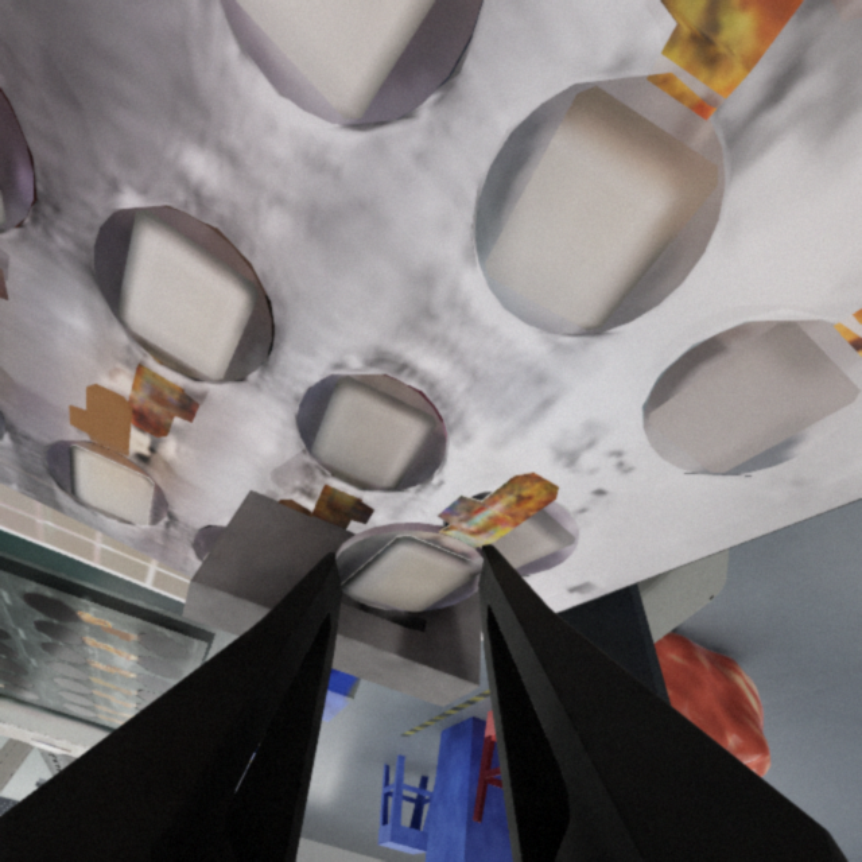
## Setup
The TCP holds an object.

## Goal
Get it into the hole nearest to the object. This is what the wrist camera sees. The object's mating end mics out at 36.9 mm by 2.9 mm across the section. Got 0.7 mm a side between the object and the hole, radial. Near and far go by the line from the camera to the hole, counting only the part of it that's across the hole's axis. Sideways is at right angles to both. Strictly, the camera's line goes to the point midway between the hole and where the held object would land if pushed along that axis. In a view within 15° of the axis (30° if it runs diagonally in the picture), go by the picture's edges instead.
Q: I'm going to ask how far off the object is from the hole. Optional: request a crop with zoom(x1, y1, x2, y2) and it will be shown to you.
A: zoom(180, 370, 550, 740)
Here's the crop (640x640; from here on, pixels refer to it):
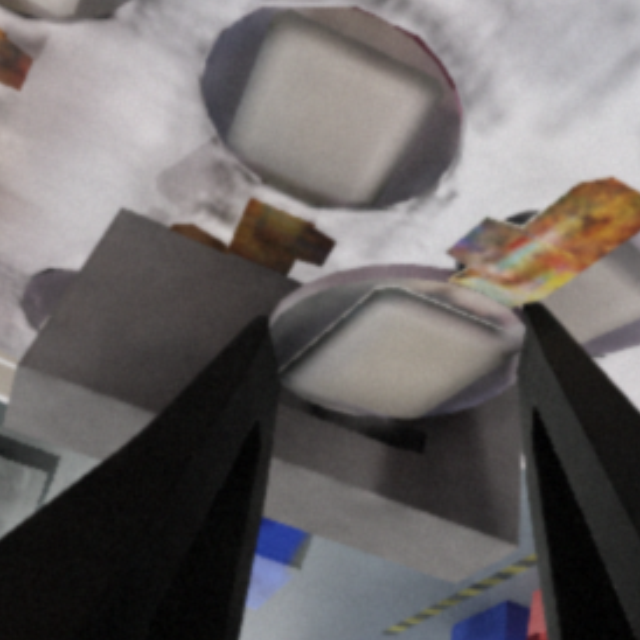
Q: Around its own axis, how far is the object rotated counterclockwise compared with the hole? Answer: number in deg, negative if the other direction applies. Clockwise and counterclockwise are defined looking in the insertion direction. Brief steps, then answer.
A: Across its leading end, its midline runs from [294, 391] to [368, 413]
Matched to the hole, that would run from [295, 385] to [367, 419]
So it's rolled about 9° counterclockwise
So: +9
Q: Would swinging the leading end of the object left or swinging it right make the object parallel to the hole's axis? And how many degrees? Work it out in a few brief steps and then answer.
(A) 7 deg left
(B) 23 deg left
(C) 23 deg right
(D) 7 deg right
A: Leading end at [332, 402]
50 mm back along its center line: [517, 263]
If it were straight, that would be at [474, 246]
The difference has a component of 44.3 px right
At about 7.74 px/mm, that's 44.3 / 7.74 = 5.7 mm
Its rear end leans asin(5.7 / 50) = 7° that way, so its leading end points left
So: D
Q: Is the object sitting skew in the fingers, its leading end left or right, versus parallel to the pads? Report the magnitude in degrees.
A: Left, 34 deg
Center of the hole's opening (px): [328, 408]
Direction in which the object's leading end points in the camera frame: [-0.58, 0.60, 0.55]
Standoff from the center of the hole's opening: 2.2 mm
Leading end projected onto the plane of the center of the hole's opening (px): [327, 407]
